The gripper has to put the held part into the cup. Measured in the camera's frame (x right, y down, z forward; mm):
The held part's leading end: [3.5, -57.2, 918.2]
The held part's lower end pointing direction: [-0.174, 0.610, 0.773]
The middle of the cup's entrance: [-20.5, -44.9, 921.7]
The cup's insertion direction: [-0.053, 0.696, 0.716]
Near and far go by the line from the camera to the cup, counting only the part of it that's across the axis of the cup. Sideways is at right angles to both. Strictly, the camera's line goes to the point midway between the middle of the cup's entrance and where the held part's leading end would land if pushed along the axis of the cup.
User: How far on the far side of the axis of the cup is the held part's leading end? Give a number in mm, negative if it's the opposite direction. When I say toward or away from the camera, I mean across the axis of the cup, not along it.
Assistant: 7.2
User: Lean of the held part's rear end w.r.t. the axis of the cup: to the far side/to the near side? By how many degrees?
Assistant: near side, 6°
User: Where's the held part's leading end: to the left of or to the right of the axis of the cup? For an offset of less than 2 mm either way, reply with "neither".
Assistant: right
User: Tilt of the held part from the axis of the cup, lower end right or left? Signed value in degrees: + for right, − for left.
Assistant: -7
